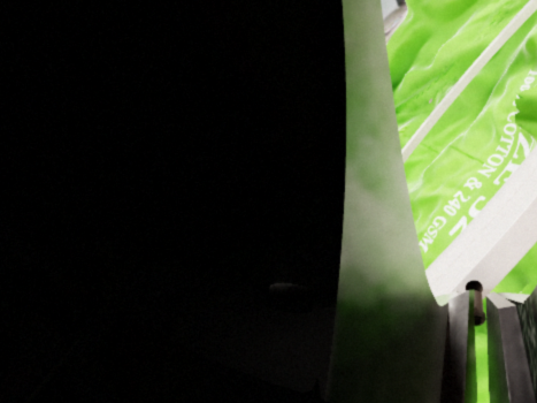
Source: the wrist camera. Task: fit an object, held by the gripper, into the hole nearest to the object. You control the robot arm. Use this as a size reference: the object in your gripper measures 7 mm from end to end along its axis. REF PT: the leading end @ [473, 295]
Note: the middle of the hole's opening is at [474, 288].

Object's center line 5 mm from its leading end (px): [475, 313]
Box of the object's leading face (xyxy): [465, 290, 482, 300]
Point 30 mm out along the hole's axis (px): [478, 374]
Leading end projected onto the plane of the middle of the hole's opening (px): [473, 291]
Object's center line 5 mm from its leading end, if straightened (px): [474, 307]
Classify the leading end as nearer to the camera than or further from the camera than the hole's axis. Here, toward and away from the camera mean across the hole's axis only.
Further
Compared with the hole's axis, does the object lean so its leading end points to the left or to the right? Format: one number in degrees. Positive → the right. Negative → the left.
-1
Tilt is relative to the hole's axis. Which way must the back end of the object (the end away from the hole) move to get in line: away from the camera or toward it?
Toward it
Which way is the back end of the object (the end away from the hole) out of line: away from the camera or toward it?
Away from the camera
